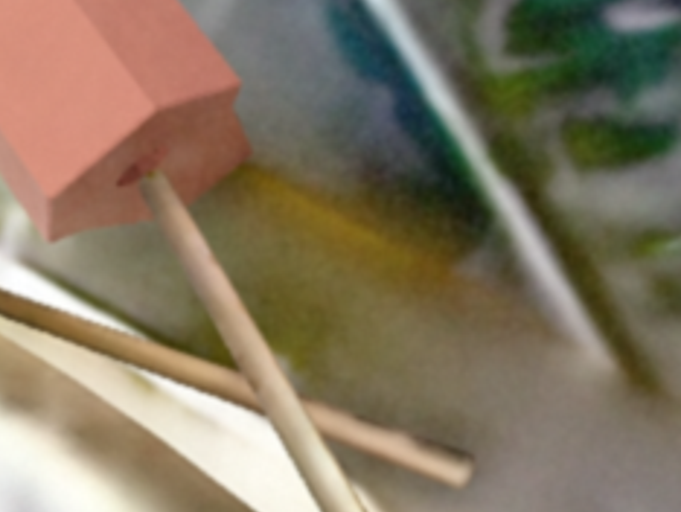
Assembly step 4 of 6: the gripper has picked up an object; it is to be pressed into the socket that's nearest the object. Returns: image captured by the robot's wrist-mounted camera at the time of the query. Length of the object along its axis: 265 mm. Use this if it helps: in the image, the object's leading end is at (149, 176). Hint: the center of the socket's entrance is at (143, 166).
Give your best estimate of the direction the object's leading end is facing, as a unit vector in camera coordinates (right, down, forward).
[-0.45, -0.79, 0.41]
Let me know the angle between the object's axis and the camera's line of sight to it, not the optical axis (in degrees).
64.1 deg
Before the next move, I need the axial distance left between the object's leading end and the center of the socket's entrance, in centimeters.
0.17 cm
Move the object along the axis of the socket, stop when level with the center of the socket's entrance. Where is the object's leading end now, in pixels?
(142, 167)
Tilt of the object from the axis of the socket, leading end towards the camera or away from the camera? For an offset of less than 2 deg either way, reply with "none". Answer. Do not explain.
Away
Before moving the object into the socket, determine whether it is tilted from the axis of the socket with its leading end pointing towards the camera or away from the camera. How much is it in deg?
Away, 11.0 deg
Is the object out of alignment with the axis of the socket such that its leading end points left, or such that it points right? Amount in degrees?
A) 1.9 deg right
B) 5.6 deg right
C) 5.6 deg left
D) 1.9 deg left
B
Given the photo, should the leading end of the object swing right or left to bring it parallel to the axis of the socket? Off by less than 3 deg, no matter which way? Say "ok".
Left
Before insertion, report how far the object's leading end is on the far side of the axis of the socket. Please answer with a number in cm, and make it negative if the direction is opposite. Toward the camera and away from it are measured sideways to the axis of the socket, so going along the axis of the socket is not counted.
0.03
